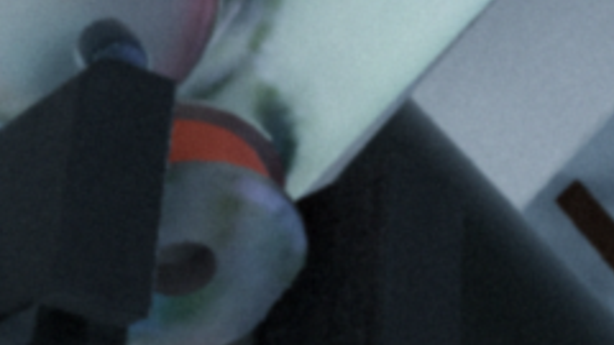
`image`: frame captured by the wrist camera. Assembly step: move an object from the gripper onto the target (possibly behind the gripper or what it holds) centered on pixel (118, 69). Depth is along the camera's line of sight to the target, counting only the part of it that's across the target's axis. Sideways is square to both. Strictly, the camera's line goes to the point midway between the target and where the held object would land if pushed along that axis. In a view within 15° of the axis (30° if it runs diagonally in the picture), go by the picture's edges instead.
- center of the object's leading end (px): x=160, y=196
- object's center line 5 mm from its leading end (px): x=169, y=236
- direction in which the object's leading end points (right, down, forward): [-0.22, -0.63, 0.75]
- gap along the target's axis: 5 mm
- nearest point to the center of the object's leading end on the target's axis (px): x=134, y=95
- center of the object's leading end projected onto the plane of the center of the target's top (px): x=143, y=167
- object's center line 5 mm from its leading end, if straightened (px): x=176, y=226

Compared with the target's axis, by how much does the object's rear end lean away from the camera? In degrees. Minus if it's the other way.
7

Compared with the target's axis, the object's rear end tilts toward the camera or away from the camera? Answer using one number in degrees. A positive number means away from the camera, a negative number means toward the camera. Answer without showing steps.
7

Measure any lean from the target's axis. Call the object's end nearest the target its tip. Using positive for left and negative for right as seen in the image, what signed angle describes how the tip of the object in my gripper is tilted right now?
-11°

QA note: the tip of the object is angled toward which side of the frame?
Right

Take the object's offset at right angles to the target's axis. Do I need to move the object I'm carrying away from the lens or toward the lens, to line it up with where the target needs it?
I need to move it toward the lens.

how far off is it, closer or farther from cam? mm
farther, 10 mm
